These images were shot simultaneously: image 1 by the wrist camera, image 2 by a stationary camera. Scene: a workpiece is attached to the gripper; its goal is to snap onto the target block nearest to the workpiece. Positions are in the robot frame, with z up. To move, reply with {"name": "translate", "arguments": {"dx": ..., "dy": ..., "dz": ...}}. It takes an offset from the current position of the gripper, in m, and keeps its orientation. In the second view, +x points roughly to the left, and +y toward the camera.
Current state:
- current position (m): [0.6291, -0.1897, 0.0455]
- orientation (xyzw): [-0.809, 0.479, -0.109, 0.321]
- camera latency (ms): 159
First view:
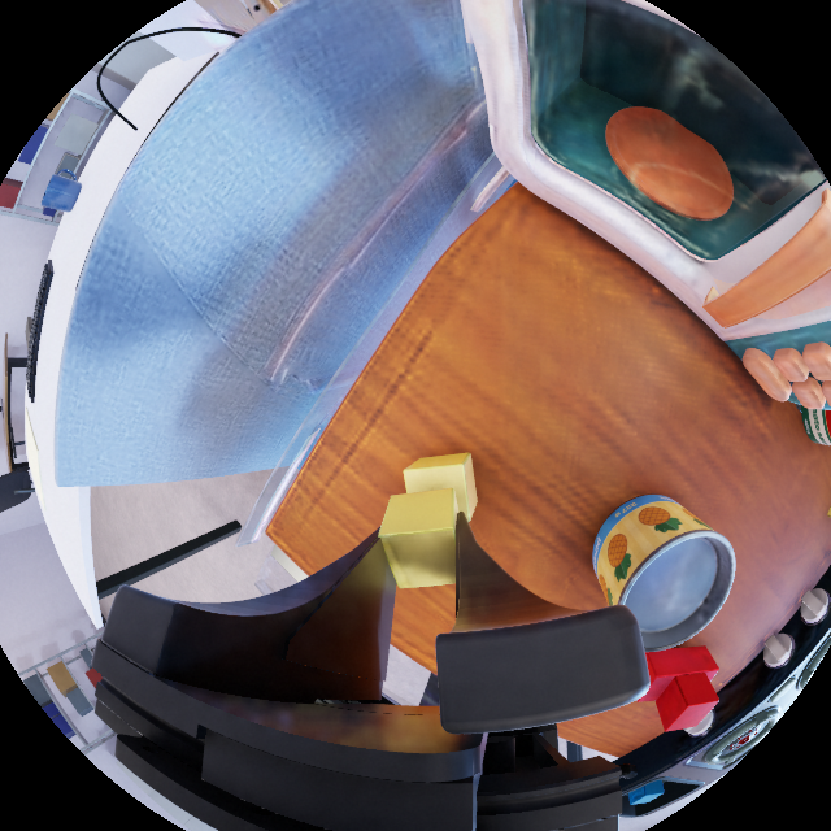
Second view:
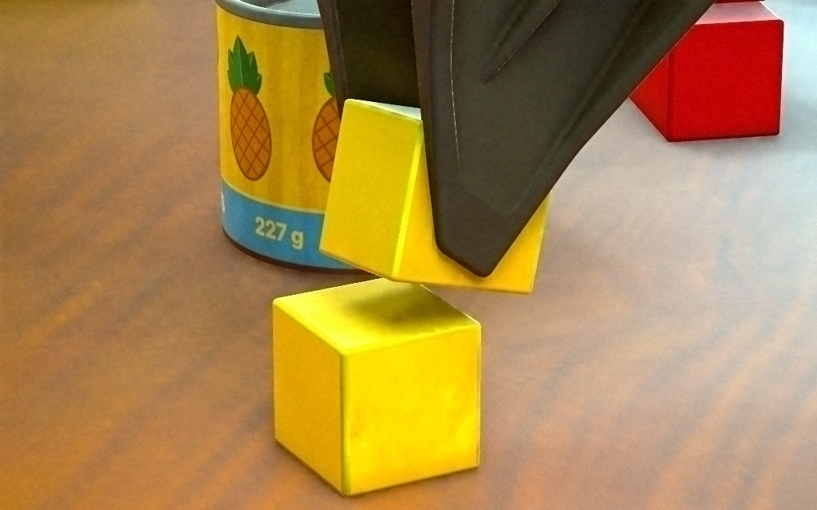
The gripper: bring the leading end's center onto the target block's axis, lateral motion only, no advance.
{"name": "translate", "arguments": {"dx": 0.0088, "dy": 0.0013, "dz": 0.0000}}

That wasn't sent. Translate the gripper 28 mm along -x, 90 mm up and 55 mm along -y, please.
{"name": "translate", "arguments": {"dx": -0.0280, "dy": -0.0550, "dz": 0.0900}}
